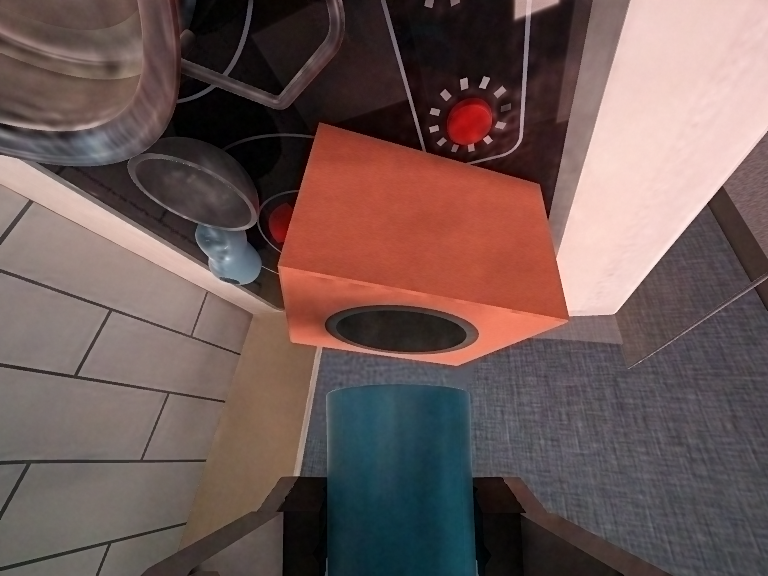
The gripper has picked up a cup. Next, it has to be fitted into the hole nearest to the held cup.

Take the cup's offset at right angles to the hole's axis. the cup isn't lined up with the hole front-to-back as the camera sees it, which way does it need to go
back, away from the camera
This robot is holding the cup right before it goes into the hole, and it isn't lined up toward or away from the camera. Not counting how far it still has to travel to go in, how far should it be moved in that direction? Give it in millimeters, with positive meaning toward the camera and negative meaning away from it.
-2.5 mm
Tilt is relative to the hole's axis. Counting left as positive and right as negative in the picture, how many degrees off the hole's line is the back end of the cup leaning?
-5°
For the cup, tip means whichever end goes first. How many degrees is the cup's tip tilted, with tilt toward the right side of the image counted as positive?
-5°
